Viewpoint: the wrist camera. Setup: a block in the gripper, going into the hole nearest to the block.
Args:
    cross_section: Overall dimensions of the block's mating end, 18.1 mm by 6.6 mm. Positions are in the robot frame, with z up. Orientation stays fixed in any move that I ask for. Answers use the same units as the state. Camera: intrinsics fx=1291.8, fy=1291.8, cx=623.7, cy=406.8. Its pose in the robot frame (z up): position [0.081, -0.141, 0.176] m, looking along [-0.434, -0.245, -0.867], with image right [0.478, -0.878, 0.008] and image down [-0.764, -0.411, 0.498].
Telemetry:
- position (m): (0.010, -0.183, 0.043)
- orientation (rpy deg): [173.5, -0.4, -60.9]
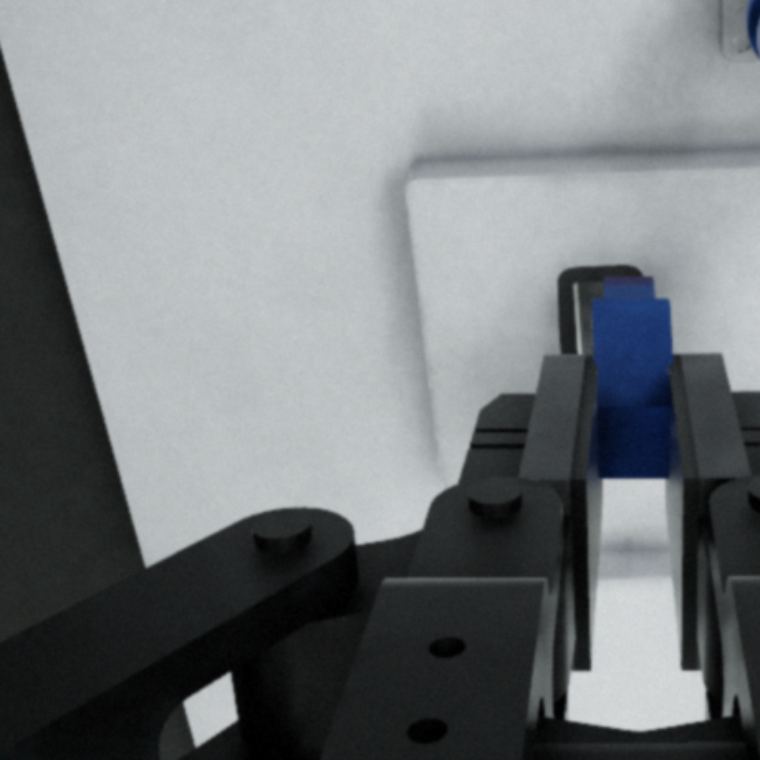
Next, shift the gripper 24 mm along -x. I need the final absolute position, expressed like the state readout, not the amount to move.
(-0.014, -0.183, 0.043)
